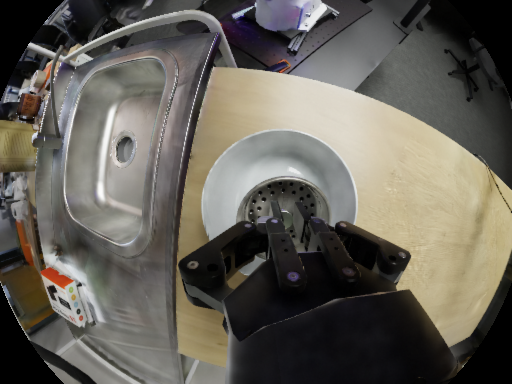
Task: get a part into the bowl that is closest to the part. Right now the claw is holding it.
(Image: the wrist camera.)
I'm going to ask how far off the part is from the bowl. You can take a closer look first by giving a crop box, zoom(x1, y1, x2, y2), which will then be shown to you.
zoom(140, 60, 400, 320)
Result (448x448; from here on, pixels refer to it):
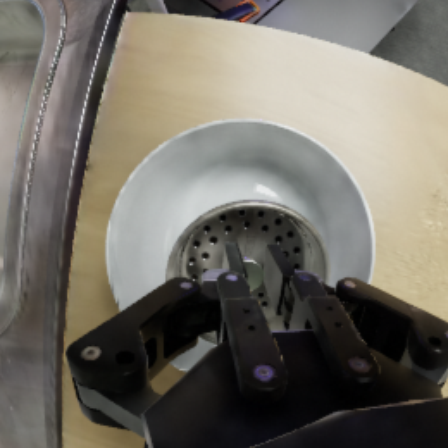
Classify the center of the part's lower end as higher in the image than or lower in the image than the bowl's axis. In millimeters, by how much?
Higher, 3 mm
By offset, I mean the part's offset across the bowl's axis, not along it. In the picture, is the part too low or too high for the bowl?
It's too high in the picture.
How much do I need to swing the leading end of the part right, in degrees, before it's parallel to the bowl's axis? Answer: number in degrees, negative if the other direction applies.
3.0
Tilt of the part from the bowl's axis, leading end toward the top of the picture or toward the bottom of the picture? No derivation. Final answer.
Up
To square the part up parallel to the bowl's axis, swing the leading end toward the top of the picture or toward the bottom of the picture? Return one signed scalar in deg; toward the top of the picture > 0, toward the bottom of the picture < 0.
-14.1
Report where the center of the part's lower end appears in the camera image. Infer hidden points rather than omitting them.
[245, 263]
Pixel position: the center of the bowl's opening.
[242, 259]
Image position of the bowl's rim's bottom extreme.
[238, 381]
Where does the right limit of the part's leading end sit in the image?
[303, 262]
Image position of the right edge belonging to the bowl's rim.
[372, 259]
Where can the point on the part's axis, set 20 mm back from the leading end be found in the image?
[249, 280]
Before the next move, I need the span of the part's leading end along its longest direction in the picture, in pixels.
119 px
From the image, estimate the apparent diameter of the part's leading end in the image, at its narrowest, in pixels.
107 px
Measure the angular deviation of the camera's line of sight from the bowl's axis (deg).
10.8°
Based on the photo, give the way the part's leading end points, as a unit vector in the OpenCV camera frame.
[0.04, -0.33, 0.94]
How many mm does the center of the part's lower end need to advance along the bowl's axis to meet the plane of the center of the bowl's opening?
Unclear from nearly end-on: about 17 to 38 mm. A look from the side would settle it.
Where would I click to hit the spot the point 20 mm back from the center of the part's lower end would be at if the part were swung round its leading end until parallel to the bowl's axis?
[247, 271]
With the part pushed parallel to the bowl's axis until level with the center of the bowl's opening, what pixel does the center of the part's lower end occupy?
[243, 255]
